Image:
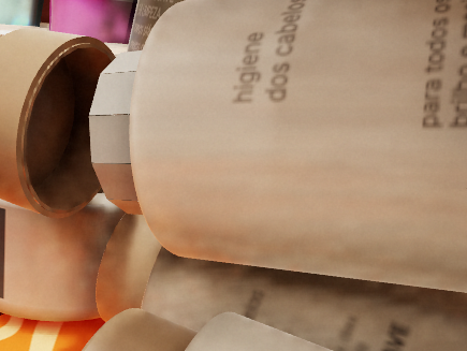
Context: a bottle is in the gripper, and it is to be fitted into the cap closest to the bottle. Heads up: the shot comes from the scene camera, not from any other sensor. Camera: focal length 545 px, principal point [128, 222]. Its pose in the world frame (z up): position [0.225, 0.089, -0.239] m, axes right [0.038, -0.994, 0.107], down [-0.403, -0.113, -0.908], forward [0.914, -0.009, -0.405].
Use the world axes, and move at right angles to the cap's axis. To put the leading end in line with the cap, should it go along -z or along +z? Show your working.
Move down in the image ≈ 2.8 mm, along [-0.26, 0.13, -0.96]
Move farther from the camera ≈ -5.7 mm, along [0.83, -0.47, -0.29]
z: 2.8 × -0.96 + -5.7 × -0.29 = -1.0 mm
=> -z

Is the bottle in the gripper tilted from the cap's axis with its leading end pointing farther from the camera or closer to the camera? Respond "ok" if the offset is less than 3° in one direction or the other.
farther

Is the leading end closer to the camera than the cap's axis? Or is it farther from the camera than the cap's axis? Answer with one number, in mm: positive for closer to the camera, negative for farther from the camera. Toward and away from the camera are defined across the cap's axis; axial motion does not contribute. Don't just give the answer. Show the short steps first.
Leading end at [135, 134], cap at [80, 131]
Gap along the axis ≈ 12.2 mm
Pushed straight in, it lands at [94, 124]
Its miss has a component of 12.3 px farther from the camera
Scale that way ≈ 2.15 px/mm
Offset = 12.3 / 2.15 = 5.7 mm
=> -5.7

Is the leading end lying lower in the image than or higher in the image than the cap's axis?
higher

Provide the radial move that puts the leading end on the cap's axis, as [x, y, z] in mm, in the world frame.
[-5.5, 3.1, -1.0]

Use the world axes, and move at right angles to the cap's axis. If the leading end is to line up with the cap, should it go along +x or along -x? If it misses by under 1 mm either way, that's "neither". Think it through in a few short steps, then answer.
Move down in the image ≈ 2.8 mm, along [-0.26, 0.13, -0.96]
Move farther from the camera ≈ -5.7 mm, along [0.83, -0.47, -0.29]
x: 2.8 × -0.26 + -5.7 × 0.83 = -5.5 mm
=> -x

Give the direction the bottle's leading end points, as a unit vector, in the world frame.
[0.48, 0.85, -0.23]

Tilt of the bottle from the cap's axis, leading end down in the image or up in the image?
down

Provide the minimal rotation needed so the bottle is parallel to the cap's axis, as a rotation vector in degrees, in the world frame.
[11, -6, 0]

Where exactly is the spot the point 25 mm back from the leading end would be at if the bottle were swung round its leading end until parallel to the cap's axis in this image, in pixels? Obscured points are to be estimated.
[228, 157]
